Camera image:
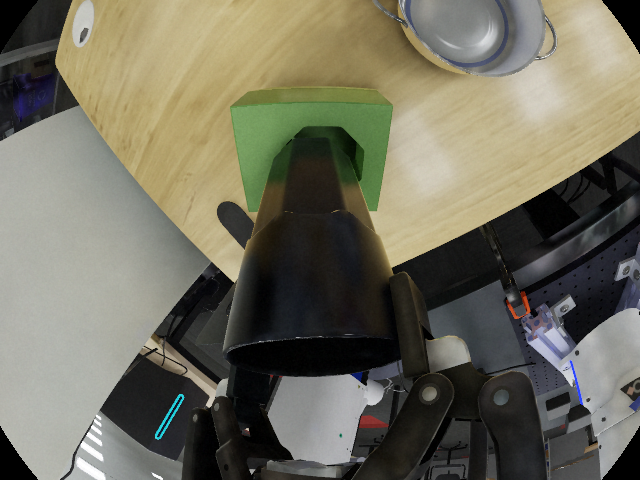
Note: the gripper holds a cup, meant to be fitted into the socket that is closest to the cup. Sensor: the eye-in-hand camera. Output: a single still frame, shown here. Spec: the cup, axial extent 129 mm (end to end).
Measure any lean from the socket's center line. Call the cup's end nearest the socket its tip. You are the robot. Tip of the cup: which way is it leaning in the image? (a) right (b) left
b
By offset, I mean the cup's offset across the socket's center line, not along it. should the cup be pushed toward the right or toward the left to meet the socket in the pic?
toward the right
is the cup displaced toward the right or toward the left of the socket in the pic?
toward the left
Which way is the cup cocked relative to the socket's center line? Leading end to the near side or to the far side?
near side
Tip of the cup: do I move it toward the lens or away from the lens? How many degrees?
Away from the lens, 6.8°
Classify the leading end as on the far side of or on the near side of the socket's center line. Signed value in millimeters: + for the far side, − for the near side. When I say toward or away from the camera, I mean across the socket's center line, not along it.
0.9
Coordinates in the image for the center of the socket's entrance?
(322, 164)
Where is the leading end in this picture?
(311, 168)
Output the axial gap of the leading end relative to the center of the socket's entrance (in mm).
4.5 mm
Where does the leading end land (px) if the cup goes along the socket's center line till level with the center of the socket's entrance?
(311, 166)
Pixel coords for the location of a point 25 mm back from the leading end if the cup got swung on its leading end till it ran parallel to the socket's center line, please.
(310, 187)
